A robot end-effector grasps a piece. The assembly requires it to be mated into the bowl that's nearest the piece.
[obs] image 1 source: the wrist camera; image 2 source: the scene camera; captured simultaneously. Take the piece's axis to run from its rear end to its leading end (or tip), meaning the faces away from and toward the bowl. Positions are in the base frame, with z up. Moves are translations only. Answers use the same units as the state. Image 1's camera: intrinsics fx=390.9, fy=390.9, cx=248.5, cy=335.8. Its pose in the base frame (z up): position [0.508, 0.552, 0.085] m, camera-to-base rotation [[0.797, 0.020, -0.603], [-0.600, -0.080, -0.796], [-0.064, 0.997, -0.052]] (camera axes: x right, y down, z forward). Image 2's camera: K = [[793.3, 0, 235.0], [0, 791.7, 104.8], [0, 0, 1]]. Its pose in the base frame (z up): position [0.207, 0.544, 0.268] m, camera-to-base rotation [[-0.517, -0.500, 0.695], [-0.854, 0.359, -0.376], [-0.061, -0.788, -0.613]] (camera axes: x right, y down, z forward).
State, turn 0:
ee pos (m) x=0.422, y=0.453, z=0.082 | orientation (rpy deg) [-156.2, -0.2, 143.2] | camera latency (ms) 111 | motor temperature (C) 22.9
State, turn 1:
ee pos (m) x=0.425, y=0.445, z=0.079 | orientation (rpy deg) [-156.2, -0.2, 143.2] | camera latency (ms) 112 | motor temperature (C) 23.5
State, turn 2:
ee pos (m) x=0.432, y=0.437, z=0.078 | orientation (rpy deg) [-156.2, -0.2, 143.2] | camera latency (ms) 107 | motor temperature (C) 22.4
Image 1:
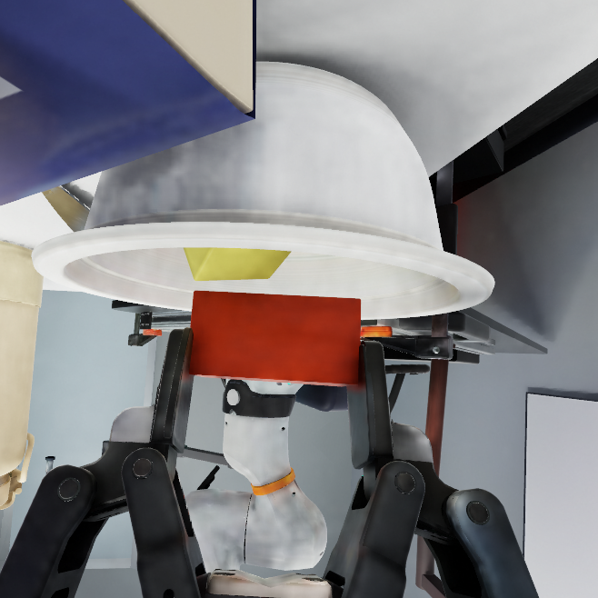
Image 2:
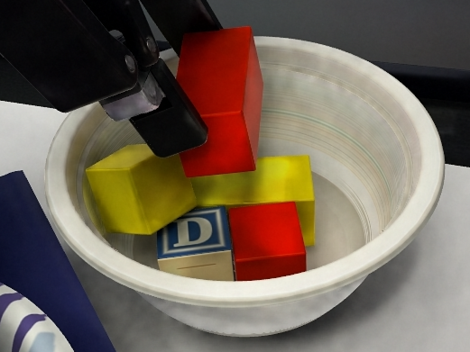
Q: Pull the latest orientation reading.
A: [-156.2, -0.2, 143.2]
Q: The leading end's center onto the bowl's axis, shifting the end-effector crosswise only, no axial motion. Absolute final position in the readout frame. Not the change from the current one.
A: x=0.423, y=0.436, z=0.078
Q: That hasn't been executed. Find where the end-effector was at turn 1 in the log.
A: x=0.425, y=0.445, z=0.079
